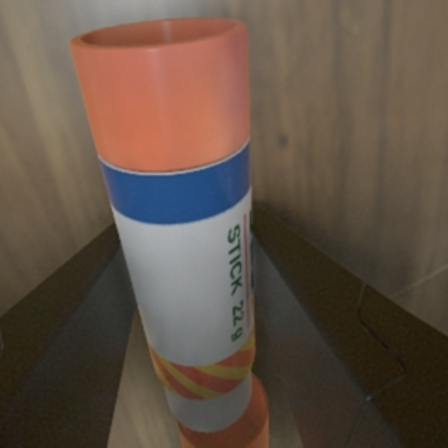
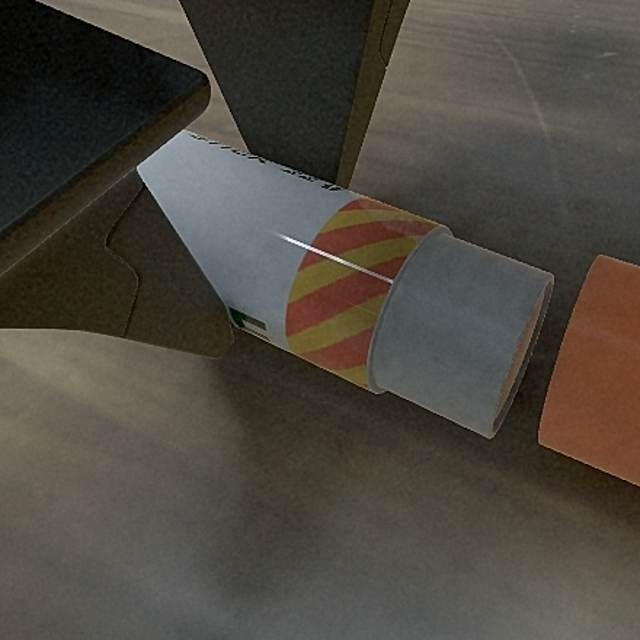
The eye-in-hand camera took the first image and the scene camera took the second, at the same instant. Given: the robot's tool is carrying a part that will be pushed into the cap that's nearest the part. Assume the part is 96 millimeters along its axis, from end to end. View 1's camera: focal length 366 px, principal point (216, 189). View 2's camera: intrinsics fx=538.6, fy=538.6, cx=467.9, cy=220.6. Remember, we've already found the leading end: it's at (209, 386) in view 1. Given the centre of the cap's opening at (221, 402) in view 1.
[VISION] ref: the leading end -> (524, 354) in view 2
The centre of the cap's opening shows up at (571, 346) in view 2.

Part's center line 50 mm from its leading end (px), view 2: (246, 237)
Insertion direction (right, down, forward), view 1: [0.07, 0.89, 0.45]
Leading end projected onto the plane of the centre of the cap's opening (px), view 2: (564, 370)
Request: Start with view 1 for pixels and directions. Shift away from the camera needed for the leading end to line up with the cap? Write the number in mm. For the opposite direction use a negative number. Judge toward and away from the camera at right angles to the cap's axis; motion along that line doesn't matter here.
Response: -2
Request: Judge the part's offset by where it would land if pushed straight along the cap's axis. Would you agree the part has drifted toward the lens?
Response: No
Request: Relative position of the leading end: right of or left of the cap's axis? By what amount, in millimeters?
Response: Left, 3 mm
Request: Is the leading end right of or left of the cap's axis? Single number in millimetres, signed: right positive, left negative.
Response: -3
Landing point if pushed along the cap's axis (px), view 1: (210, 399)
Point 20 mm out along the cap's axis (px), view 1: (216, 356)
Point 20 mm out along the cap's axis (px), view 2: (445, 300)
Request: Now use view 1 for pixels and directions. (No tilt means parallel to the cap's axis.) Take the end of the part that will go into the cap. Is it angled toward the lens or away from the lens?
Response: Away from the lens
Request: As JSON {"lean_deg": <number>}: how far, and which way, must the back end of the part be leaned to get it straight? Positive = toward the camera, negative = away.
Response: {"lean_deg": -5}
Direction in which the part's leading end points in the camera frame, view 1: [0.07, 0.85, 0.53]
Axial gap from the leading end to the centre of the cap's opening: 6 mm
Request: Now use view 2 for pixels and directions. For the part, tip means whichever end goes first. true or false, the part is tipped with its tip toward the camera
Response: false
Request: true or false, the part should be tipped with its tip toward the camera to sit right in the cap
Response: true
